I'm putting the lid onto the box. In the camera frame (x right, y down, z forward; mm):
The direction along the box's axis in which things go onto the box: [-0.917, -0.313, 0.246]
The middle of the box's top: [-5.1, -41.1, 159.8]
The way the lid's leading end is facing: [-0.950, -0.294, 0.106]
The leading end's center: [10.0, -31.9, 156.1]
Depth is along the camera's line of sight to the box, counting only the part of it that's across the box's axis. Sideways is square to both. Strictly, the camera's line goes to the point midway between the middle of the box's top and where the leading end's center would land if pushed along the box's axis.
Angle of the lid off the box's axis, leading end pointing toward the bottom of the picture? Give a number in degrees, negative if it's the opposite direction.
0
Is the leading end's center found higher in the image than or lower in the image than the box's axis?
Lower
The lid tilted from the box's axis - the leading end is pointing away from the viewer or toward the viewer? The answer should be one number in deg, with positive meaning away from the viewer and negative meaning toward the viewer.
-8
